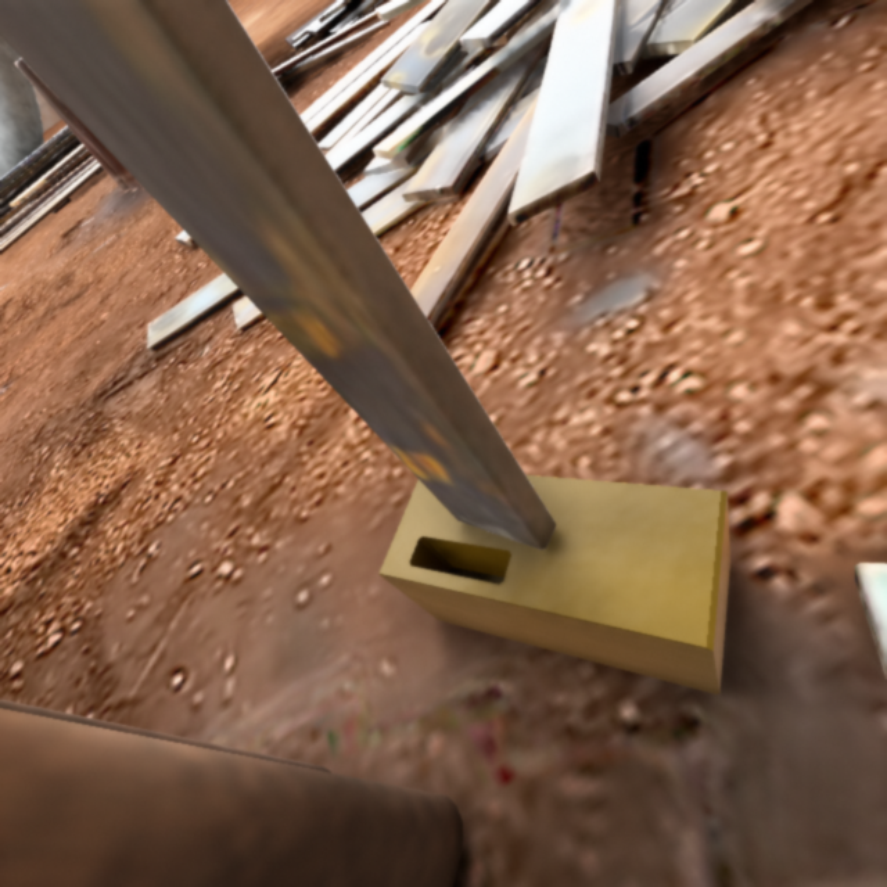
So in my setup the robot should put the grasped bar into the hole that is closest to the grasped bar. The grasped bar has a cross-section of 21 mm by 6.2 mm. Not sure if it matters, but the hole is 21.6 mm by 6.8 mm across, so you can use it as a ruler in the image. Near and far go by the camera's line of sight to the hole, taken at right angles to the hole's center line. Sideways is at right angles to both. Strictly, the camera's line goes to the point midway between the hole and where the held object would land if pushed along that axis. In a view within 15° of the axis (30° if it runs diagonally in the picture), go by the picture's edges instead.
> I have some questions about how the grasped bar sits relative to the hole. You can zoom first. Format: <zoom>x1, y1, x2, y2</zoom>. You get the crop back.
<zoom>170, 140, 710, 680</zoom>
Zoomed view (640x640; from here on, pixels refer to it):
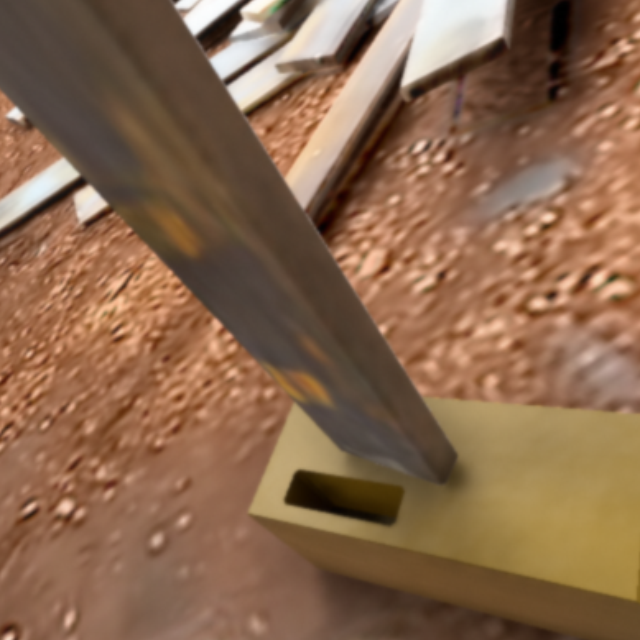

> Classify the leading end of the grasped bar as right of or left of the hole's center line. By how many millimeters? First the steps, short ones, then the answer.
Leading end at (395, 451), hole at (341, 495)
Gap along the axis ≈ 1.1 mm
Pushed straight in, it lands at (398, 454)
Its miss has a component of 70.1 px right
Scale that way ≈ 5.94 px/mm
Offset = 70.1 / 5.94 = 11.8 mm
Answer: Right, 11.8 mm

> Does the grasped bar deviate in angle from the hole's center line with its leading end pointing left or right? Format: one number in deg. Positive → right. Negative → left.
2

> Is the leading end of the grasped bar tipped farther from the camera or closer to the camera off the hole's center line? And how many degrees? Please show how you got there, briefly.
If it were straight, the grasped bar would be seen about 34° from end-on
It's seen about 33° from end-on
Its rear end leans 34 - 33 = 1° closer to the camera, so its leading end points farther from the camera
Answer: Farther, 1 degree

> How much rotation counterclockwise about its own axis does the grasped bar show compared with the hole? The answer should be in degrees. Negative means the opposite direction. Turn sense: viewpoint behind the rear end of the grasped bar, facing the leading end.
-10

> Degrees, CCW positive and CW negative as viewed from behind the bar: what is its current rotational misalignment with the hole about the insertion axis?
-10°
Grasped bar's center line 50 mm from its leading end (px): (236, 250)
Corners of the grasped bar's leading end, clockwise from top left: (353, 419), (460, 452), (444, 487), (337, 449)
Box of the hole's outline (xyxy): [282, 468, 406, 527]
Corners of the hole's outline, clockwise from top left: (295, 468), (406, 487), (394, 527), (282, 503)
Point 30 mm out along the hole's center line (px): (252, 403)
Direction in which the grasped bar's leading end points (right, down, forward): [0.43, 0.54, 0.72]
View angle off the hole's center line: 34 degrees
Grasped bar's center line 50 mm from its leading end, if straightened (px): (244, 238)
